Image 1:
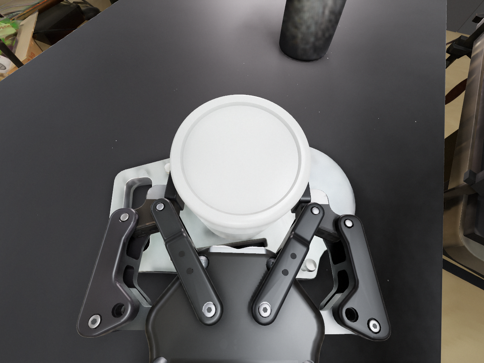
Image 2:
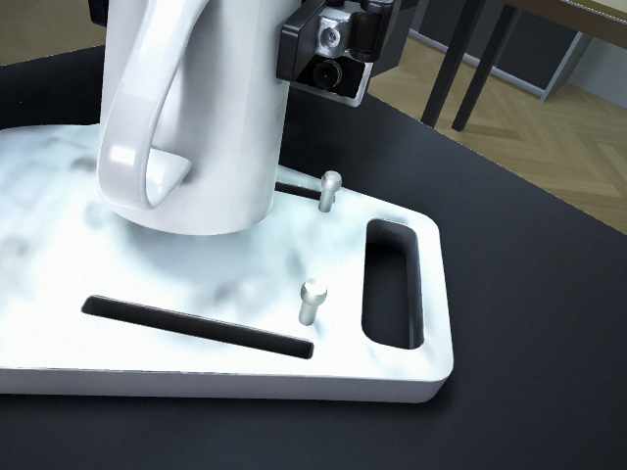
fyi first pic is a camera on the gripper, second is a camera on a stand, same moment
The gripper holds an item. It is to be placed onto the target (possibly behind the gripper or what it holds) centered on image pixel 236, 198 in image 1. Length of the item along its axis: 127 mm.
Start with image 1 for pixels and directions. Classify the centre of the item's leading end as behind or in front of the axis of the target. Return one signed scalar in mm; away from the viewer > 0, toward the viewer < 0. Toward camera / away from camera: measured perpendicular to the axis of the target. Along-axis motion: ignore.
-8.1

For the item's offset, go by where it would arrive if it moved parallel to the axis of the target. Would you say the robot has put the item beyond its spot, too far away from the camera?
No

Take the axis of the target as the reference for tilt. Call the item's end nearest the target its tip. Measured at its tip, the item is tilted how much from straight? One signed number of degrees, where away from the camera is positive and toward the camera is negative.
+13°
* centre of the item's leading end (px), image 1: (237, 198)
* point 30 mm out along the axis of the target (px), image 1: (236, 187)
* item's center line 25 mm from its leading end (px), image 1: (237, 193)
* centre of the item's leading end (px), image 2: (188, 190)
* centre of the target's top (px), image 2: (183, 230)
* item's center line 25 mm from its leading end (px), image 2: (193, 143)
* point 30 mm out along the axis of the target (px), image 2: (183, 185)
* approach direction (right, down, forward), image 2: [-0.18, 0.71, 0.68]
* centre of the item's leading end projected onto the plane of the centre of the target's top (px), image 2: (188, 220)
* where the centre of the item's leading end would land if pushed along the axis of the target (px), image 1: (237, 205)
